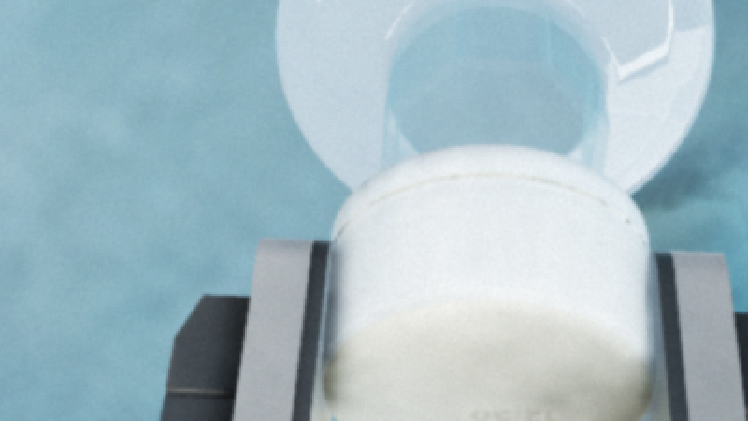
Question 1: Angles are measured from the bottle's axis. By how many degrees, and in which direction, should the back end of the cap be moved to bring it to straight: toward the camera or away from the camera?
21°, toward the camera
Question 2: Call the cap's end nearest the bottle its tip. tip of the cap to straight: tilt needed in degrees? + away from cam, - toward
+21°
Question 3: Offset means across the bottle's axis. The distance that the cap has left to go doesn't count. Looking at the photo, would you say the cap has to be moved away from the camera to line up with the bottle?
Yes
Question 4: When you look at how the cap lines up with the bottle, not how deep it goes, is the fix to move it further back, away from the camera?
Yes
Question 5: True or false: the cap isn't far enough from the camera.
True
